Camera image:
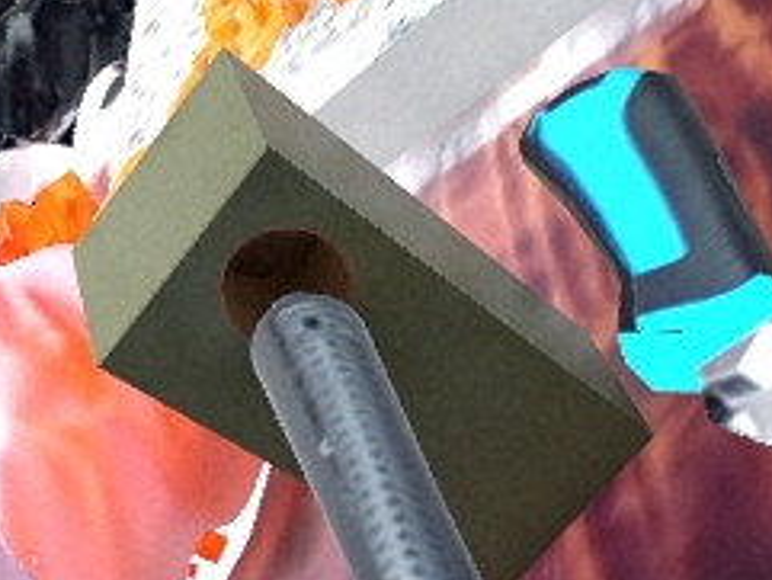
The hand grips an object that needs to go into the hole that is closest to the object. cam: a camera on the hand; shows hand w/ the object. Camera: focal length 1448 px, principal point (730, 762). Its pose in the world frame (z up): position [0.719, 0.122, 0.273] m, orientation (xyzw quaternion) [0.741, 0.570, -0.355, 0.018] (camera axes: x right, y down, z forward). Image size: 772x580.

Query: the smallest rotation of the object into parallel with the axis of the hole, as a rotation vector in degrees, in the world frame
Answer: [0, 1, -1]

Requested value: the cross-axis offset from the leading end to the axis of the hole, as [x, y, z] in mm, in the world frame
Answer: [-1.1, 2.9, 5.1]

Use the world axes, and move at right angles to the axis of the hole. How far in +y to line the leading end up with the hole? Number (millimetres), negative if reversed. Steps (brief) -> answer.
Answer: Move right ≈ 0.2 mm, along [-0.30, 0.82, -0.48]
Move away from the camera ≈ -6.0 mm, along [0.17, -0.45, -0.87]
y: 0.2 × 0.82 + -6.0 × -0.45 = 2.9 mm
Answer: 2.9

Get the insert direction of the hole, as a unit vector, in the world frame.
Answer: [-0.94, -0.35, 0.00]

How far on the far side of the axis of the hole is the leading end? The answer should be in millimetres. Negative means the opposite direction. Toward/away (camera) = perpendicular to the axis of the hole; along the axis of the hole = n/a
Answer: 6.0

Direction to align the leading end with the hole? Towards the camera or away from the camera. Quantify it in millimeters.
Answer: 6.0 mm towards

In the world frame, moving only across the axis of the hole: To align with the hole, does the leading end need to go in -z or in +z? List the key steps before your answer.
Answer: Move right ≈ 0.2 mm, along [-0.30, 0.82, -0.48]
Move away from the camera ≈ -6.0 mm, along [0.17, -0.45, -0.87]
z: 0.2 × -0.48 + -6.0 × -0.87 = 5.1 mm
Answer: +z

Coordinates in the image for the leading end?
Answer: (301, 325)

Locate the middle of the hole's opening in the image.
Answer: (288, 290)

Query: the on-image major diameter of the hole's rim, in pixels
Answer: 132

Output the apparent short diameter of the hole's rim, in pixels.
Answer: 120

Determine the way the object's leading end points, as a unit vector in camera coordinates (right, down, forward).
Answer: [-0.38, -0.67, 0.64]

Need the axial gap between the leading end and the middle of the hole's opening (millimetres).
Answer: 3.3

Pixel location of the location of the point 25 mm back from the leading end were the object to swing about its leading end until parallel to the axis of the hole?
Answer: (327, 390)

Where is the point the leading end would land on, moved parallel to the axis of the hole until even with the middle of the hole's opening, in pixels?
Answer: (297, 317)
